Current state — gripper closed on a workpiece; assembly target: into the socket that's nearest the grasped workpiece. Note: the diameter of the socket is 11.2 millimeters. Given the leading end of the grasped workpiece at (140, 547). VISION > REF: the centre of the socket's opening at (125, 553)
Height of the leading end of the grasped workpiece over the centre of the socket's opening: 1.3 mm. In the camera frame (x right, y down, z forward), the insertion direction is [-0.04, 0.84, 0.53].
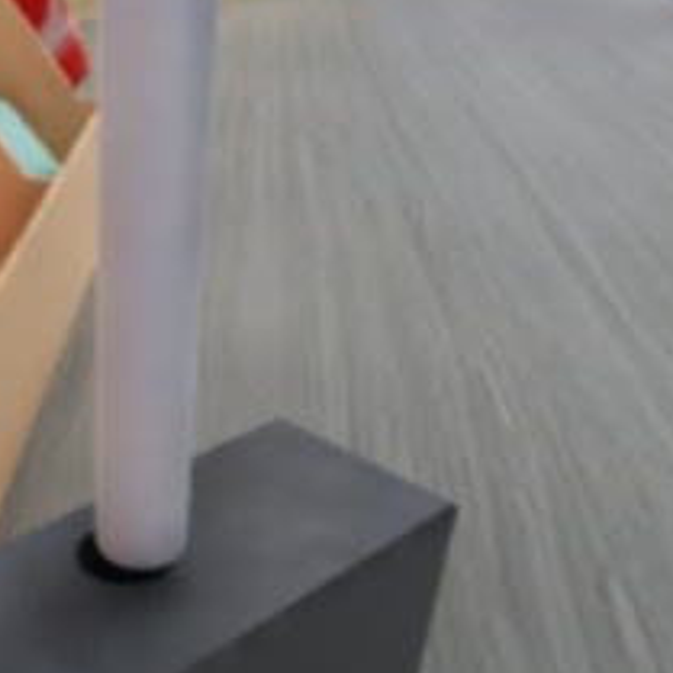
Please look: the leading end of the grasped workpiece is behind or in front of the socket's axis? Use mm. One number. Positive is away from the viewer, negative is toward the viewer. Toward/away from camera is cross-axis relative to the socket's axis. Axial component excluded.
0

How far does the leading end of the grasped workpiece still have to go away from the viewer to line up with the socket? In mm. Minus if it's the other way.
0

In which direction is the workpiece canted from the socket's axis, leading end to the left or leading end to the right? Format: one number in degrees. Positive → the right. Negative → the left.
1

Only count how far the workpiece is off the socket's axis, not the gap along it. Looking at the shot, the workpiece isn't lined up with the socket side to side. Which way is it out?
Right

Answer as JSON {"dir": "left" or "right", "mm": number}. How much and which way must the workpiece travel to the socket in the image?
{"dir": "left", "mm": 2}
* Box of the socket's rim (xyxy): [74, 524, 175, 584]
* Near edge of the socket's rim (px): (124, 584)
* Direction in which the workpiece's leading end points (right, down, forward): [-0.03, 0.85, 0.53]
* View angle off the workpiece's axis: 55°
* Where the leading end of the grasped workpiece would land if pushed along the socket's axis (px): (140, 556)
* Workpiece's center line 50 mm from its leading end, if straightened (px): (162, 72)
